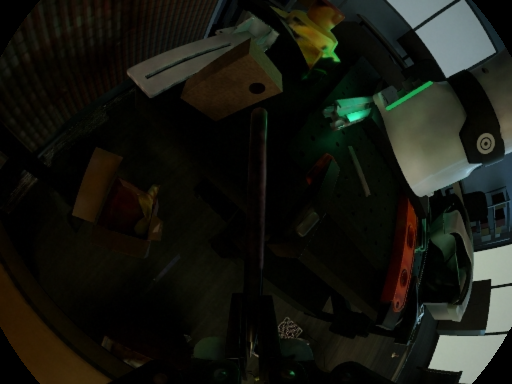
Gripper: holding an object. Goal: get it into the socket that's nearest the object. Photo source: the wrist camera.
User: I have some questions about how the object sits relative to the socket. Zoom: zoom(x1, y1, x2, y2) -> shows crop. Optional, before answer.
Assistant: zoom(200, 50, 300, 150)
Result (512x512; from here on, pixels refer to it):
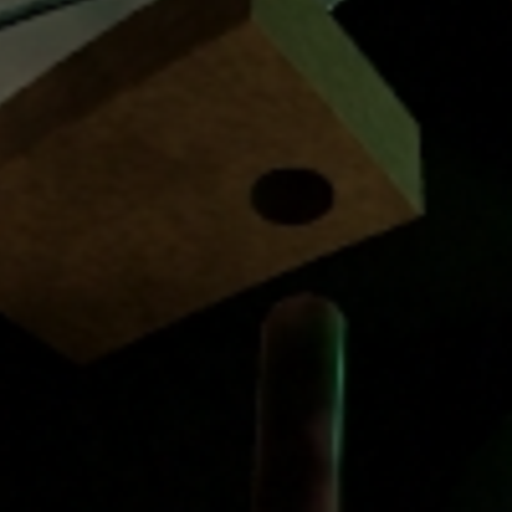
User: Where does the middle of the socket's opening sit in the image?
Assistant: (292, 197)
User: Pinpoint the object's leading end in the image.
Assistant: (305, 311)
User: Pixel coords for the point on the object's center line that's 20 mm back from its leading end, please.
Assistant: (299, 473)
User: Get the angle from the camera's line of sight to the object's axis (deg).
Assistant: 55°
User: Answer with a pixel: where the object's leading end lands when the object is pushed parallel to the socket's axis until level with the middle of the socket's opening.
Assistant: (311, 179)
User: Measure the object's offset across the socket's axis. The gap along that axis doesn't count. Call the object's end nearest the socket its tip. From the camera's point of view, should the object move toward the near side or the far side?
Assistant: Toward the far side.
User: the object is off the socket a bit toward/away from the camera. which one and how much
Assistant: toward, 3.2 mm
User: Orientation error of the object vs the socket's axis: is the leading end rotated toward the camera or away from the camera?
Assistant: Toward
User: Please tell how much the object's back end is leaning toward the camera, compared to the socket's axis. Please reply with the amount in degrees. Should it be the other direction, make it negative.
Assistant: -6
